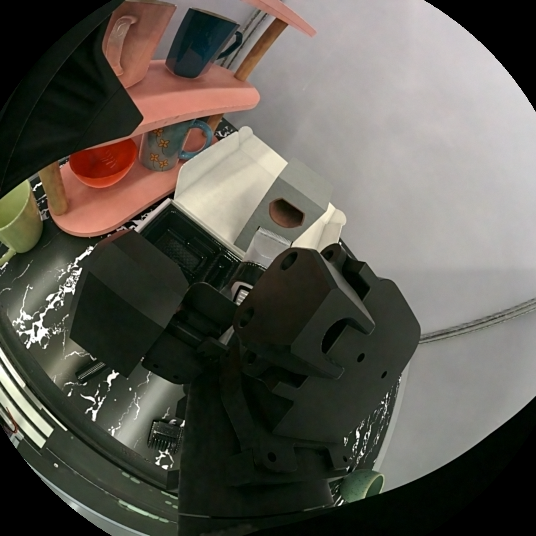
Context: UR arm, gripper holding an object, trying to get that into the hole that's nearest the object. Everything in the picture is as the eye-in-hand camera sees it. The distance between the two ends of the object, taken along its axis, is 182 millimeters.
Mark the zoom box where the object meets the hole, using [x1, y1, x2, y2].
[150, 200, 360, 410]
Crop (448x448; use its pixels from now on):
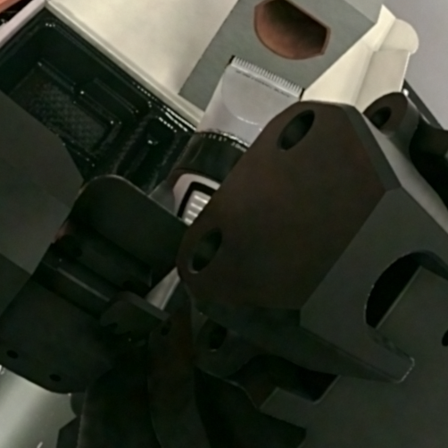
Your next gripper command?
Tilt the object's tail end 3° closer to the camera, pivoting on its leading end. Move the object 4.6 mm closer to the camera. Then guide it straight in.
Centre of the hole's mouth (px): [290, 29]
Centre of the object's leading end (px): [269, 71]
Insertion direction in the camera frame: [0.35, -0.73, 0.58]
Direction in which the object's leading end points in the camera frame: [0.36, -0.77, 0.53]
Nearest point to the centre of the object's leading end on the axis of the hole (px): [271, 65]
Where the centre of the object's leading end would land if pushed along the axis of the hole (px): [287, 35]
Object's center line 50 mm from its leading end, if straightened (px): [232, 141]
